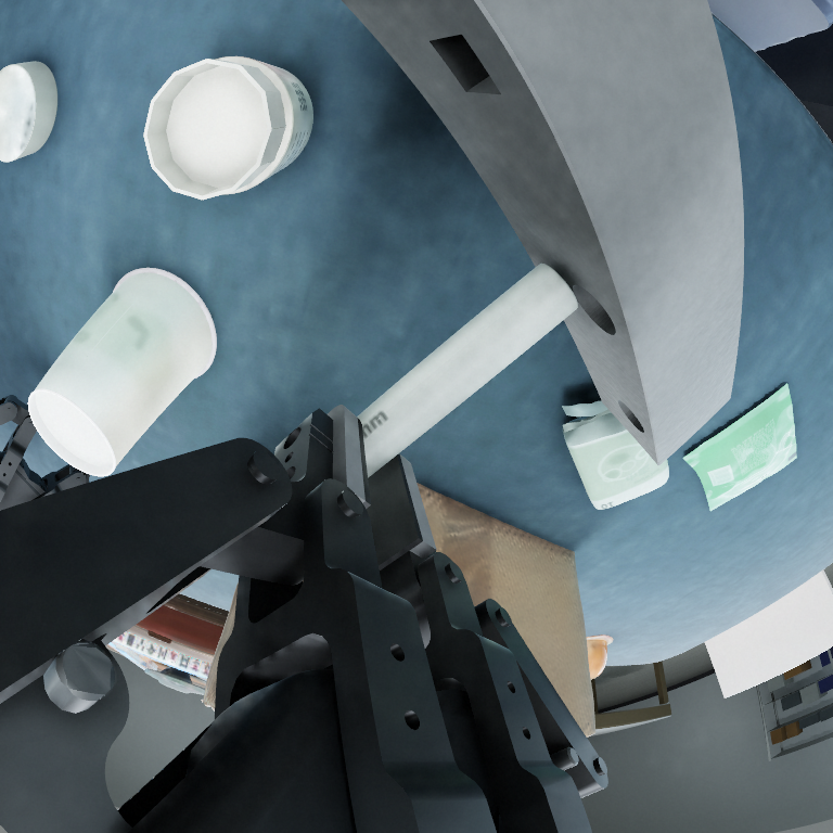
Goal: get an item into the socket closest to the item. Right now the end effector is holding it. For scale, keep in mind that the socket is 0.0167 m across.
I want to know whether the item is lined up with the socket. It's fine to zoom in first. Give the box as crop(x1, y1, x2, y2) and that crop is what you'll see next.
crop(380, 170, 670, 460)
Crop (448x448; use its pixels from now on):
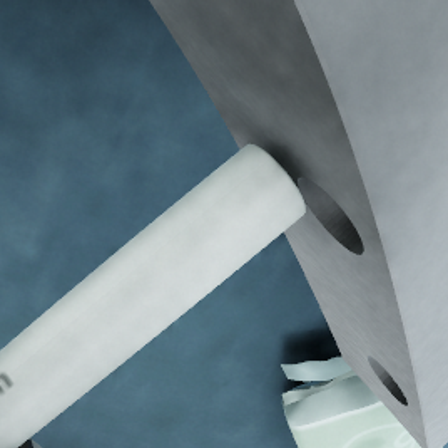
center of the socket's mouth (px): (330, 216)
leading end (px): (277, 177)
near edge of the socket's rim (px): (342, 209)
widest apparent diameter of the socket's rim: 99 px
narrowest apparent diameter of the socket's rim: 25 px
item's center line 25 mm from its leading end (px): (166, 269)
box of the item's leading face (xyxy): [248, 142, 307, 212]
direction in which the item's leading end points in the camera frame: [0.75, -0.62, -0.22]
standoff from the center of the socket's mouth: 2.9 mm
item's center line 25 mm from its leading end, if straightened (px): (168, 271)
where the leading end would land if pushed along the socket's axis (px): (290, 167)

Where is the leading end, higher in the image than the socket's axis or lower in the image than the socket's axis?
higher

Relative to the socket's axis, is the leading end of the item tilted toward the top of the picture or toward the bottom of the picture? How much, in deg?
1.1° down

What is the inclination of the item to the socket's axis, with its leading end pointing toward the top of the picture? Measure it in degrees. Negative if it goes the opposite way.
-1.1
